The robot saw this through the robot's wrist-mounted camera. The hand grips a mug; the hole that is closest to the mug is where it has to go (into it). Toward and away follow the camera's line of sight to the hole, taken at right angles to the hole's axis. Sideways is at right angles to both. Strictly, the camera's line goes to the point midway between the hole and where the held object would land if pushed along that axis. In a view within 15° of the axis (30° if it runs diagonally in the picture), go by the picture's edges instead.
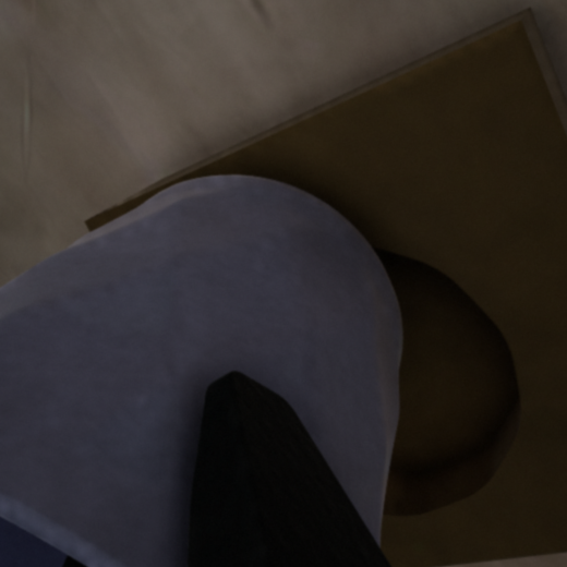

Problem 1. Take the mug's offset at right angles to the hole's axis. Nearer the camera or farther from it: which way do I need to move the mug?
Farther from it.
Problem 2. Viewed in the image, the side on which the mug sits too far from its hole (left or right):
Left
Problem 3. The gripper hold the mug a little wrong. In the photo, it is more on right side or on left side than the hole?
Left side
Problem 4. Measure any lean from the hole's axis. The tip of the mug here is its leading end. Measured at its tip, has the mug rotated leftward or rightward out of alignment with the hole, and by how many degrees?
Leftward, 5°
